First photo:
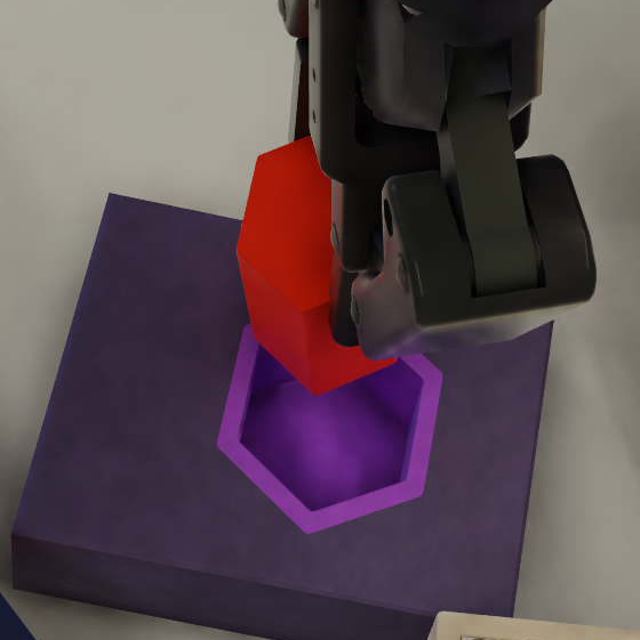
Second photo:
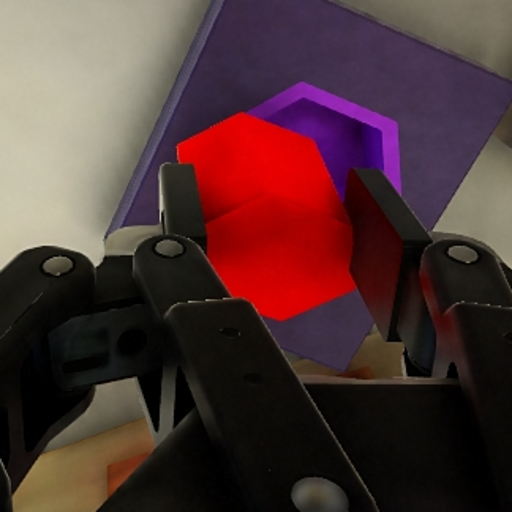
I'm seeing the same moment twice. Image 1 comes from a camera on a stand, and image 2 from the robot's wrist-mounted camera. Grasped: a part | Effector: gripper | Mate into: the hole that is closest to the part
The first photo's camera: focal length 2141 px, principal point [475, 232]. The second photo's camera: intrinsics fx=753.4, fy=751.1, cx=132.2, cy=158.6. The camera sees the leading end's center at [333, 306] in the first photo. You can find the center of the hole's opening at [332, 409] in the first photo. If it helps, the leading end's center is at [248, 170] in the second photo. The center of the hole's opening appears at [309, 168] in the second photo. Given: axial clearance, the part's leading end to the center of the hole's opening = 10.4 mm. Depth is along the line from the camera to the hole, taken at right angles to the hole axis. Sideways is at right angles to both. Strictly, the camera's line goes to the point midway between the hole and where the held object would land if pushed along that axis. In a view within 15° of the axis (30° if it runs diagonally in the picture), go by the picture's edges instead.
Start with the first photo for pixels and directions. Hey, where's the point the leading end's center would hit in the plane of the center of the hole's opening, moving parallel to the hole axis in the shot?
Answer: [328, 331]
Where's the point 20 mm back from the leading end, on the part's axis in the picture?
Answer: [328, 261]
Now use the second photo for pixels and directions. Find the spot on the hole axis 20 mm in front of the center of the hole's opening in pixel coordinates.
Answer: [324, 196]
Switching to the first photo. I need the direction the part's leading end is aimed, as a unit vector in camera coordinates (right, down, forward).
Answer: [-0.01, 0.47, 0.88]
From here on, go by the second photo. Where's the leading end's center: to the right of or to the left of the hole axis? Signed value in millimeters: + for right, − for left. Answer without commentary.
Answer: -15
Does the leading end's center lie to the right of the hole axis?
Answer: no
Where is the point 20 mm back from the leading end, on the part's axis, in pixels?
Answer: [260, 212]
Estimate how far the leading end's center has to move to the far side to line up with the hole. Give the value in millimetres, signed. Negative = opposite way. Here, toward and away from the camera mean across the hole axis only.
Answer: 11
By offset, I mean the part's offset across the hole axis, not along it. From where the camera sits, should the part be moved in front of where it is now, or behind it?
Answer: behind
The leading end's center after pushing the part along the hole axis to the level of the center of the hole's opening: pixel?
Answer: [244, 156]
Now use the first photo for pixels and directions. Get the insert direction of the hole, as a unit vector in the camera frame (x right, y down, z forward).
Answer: [-0.16, 0.54, 0.83]
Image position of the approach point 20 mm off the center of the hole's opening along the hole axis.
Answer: [342, 362]
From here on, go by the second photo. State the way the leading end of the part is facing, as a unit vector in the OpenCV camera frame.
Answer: [-0.01, -0.50, 0.87]
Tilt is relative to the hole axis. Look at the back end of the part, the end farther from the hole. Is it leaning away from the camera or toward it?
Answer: Away
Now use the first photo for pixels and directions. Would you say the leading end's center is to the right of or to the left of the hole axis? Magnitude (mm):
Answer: left, 4 mm
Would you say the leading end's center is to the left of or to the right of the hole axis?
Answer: left
